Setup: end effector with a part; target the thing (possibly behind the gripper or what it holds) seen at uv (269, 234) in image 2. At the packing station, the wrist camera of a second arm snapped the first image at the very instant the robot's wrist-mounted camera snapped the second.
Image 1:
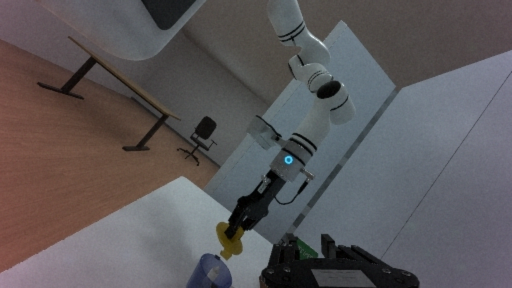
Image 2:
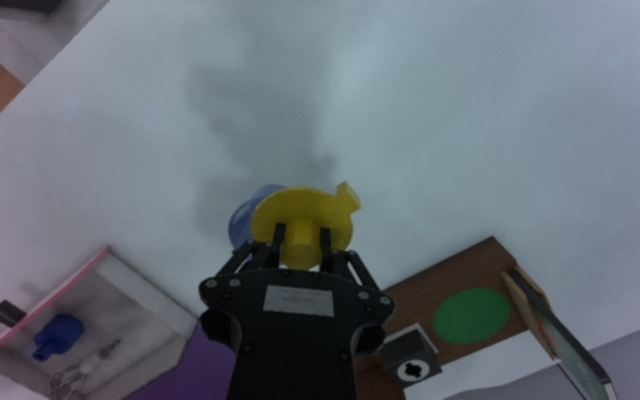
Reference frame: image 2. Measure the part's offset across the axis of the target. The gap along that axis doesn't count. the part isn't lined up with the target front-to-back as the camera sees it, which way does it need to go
back, away from the camera
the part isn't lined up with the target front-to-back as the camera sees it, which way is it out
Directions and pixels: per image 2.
forward, toward the camera
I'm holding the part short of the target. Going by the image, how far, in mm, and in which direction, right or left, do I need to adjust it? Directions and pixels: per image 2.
24.1 mm, left
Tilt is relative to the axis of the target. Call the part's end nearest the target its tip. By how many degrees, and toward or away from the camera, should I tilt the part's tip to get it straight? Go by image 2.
10 degrees, away from the camera.
